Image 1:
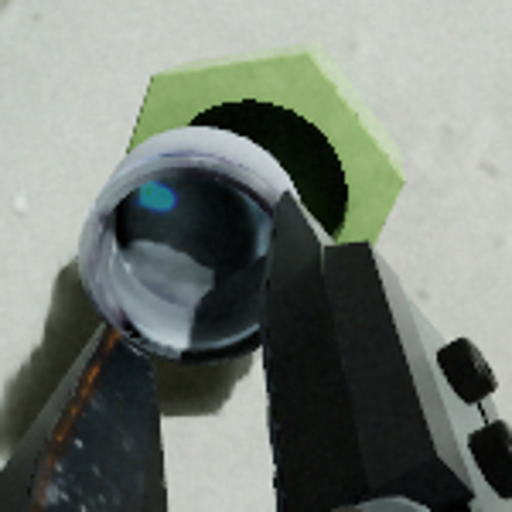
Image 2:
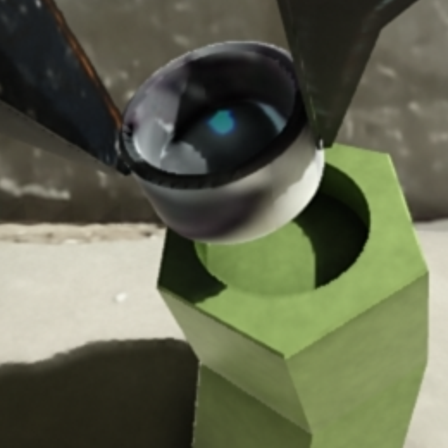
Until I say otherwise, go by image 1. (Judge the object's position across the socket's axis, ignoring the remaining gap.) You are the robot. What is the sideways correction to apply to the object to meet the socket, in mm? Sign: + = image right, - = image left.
+5.6 mm
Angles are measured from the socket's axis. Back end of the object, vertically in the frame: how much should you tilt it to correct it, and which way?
7°, up
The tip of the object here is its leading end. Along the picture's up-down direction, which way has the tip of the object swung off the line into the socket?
Upward
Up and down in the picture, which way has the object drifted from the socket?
Down
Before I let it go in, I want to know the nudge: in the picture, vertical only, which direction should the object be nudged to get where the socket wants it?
Up
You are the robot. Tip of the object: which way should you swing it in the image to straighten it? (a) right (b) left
a
